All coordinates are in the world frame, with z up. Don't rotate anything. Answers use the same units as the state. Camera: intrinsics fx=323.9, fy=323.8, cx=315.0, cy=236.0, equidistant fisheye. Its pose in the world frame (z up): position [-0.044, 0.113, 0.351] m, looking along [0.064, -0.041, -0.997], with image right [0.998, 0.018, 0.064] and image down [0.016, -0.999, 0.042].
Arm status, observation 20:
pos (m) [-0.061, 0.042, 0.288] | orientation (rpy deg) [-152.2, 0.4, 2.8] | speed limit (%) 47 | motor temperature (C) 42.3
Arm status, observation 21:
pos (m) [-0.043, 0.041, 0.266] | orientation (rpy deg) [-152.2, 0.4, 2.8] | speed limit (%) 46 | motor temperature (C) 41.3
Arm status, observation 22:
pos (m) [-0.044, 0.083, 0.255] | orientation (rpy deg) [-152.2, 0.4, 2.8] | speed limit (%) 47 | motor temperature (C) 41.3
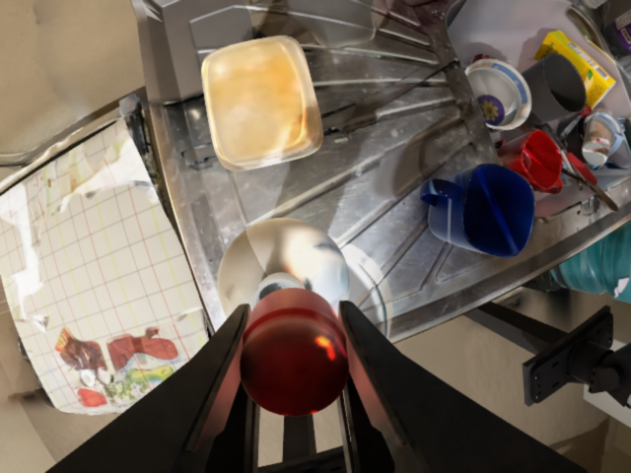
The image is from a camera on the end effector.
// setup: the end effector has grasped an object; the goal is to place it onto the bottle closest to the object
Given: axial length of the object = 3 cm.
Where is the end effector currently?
[-0.044, 0.083, 0.255]
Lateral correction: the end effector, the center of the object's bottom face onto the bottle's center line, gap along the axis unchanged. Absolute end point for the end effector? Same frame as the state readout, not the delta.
[-0.049, 0.083, 0.255]
